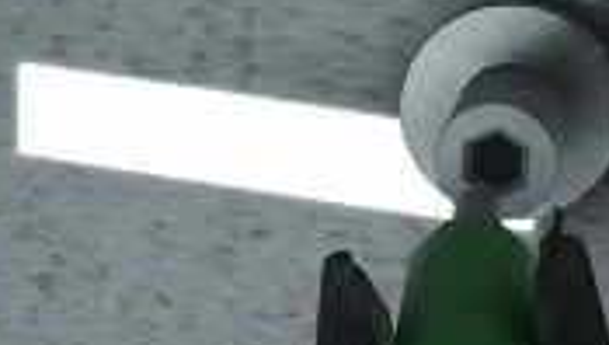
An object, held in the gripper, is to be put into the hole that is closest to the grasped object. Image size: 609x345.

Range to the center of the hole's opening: 19.2 cm
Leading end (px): (476, 194)
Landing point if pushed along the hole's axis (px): (489, 153)
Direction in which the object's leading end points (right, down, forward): [0.08, -0.27, 0.96]

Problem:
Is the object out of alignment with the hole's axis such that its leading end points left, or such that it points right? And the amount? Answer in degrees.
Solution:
5 deg left

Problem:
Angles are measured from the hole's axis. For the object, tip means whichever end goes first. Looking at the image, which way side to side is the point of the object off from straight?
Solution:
Left

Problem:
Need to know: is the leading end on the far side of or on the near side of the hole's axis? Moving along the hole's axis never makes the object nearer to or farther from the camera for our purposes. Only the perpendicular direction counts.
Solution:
Near side

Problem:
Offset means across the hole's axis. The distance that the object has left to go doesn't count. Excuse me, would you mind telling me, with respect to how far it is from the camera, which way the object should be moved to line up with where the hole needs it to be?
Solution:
Farther from the camera
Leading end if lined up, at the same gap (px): (483, 205)
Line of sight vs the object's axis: 19 deg
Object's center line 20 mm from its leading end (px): (474, 242)
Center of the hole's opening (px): (495, 163)
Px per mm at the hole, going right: 5.7
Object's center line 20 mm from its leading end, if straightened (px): (462, 240)
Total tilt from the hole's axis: 5 deg
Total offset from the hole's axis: 2.1 mm
